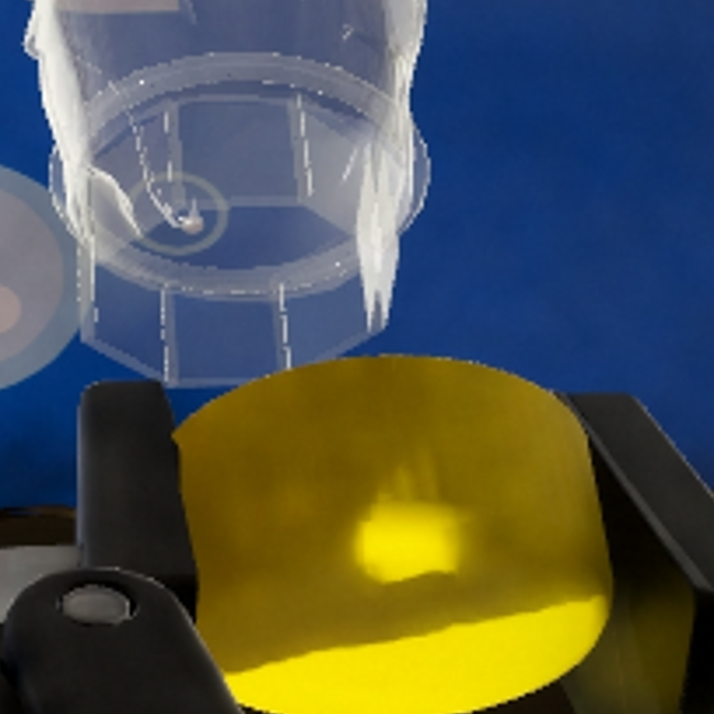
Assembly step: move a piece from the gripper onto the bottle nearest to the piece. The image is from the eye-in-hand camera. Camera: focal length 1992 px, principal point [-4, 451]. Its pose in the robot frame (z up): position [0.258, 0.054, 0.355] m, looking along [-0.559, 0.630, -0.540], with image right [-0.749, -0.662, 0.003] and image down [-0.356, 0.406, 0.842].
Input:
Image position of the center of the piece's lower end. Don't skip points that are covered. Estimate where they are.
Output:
[367, 471]
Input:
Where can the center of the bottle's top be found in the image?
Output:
[235, 298]
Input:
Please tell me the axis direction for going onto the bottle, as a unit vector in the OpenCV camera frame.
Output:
[0.00, -0.84, 0.54]
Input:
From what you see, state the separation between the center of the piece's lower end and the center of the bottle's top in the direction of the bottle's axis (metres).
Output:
0.0227 m
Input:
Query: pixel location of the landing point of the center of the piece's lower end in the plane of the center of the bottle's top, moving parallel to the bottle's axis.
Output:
[341, 252]
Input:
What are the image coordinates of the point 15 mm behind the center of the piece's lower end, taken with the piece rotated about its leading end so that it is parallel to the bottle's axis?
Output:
[387, 634]
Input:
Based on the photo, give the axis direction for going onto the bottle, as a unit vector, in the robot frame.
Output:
[0.00, 0.00, -1.00]
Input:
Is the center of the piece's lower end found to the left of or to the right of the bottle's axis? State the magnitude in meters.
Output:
Right, 0.0097 m
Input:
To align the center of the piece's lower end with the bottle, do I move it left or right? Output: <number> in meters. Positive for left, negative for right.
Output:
0.0097
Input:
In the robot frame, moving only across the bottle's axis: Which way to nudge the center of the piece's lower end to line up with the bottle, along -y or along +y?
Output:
+y
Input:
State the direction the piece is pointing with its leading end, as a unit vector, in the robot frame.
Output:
[0.00, -0.01, -1.00]
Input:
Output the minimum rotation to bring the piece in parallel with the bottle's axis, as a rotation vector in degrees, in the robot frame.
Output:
[0, 0, 0]
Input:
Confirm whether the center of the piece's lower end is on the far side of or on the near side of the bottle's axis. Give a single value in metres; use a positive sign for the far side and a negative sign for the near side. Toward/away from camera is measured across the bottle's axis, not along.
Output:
-0.0050
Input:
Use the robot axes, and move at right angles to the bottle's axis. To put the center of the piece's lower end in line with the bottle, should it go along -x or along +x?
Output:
+x
